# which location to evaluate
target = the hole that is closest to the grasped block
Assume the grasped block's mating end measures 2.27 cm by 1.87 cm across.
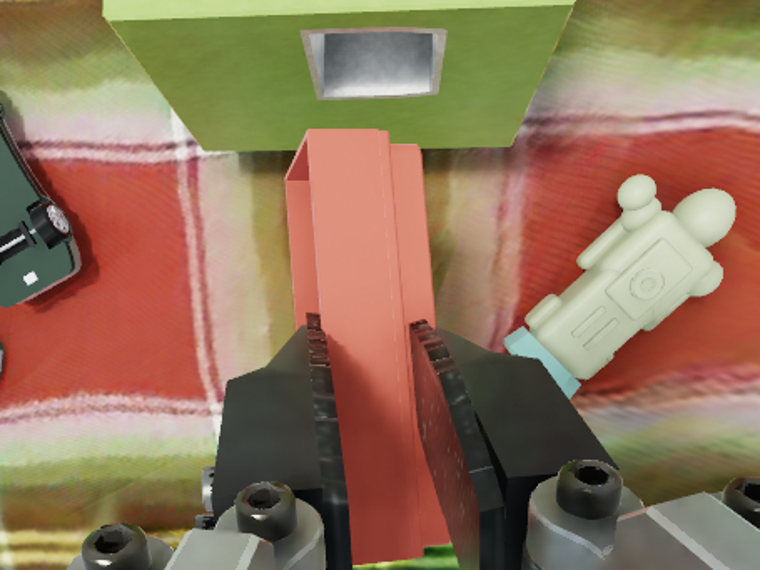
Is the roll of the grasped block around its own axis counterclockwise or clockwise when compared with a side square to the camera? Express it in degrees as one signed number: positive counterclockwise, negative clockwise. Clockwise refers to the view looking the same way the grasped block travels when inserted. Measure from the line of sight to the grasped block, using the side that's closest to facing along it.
-15.4
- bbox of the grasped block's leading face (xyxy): [286, 129, 416, 177]
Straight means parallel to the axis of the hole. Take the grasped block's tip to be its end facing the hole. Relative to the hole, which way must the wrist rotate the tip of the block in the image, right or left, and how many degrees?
Right, 5.5 degrees
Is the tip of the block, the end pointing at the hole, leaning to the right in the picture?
No
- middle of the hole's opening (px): (375, 66)
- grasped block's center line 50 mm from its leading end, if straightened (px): (342, 449)
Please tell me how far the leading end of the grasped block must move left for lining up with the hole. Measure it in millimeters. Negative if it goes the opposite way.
-4.2
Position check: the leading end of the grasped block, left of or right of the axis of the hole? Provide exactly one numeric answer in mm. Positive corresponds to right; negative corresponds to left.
-4.2
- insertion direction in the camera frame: [0.02, -1.00, 0.03]
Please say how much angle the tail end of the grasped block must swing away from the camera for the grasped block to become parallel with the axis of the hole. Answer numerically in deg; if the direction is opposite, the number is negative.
1.3
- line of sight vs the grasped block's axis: 70.4°
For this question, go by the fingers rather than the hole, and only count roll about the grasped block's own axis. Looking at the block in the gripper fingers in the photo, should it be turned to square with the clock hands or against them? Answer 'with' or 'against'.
against
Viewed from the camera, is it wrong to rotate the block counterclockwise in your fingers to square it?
No
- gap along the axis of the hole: 15.3 mm
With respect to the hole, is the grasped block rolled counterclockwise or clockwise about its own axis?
clockwise
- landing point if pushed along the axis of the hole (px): (350, 66)
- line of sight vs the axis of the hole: 65.8°
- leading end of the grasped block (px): (348, 155)
